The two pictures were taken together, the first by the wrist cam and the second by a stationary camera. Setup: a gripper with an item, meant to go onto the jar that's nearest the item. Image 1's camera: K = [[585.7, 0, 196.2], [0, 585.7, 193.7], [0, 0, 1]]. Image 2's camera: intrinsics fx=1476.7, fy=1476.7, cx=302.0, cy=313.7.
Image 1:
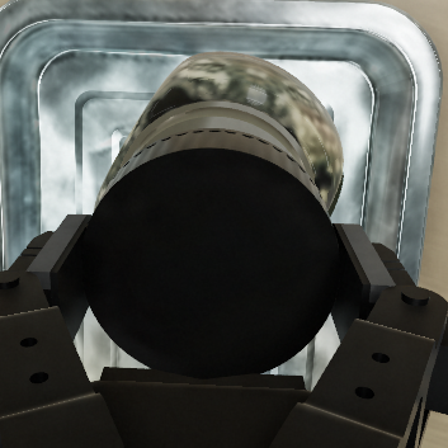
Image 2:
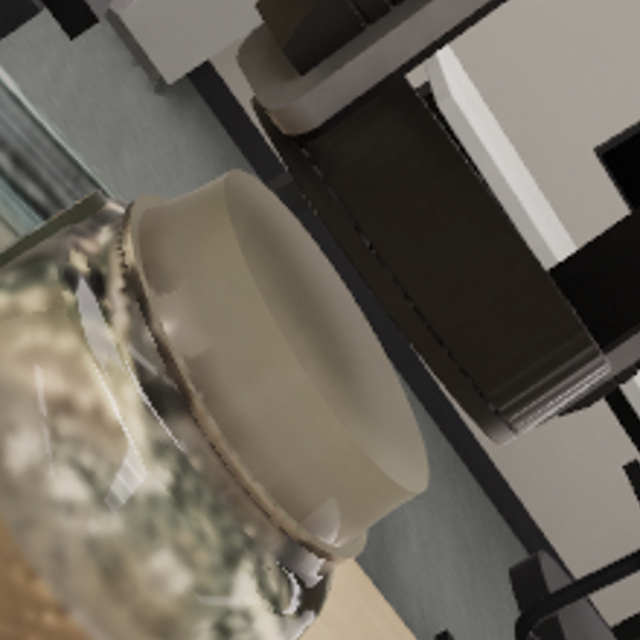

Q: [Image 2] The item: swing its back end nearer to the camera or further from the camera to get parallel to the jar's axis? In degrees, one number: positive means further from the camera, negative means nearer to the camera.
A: -5

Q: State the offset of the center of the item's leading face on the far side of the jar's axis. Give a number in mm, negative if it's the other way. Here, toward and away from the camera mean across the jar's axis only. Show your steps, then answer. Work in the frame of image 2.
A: Image 2: leading end at (377, 271), jar at (330, 327)
Image 1: leading end at (211, 241), jar at (213, 213)
Let g be the gap along the axis, d the offset away from image 2's camera, and s the offset downward in image 2
s ≈ -3.5 mm
In image 2 it looks 10.3 mm out along the axis: 0.98 g + 0.21 d = 10.3
In image 1 it looks 7.8 mm out along the axis: 0.24 g + 0.77 d - 0.58 s = 7.8
Solving: g = 9.5 mm, d = 4.5 mm
Answer: 4.5

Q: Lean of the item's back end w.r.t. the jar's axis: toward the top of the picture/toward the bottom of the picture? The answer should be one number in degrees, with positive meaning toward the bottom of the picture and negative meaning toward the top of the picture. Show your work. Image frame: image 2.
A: Leading end at (377, 271)
10 mm back along its center line: (432, 232)
If it were straight, that would be at (435, 236)
The difference has a component of 5.2 px toward the top of the picture
At about 6.77 px/mm, that's 5.2 / 6.77 = 0.8 mm
Its back end leans asin(0.8 / 10) = 5° that way, so its leading end points toward the bottom of the picture
Answer: -5
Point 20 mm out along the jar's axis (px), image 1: (212, 232)
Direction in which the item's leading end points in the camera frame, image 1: [0.05, -0.33, 0.94]
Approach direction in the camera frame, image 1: [0.05, -0.21, 0.98]
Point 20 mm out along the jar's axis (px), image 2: (446, 257)
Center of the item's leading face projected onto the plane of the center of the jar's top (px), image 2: (323, 304)
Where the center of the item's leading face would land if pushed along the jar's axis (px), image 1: (212, 232)
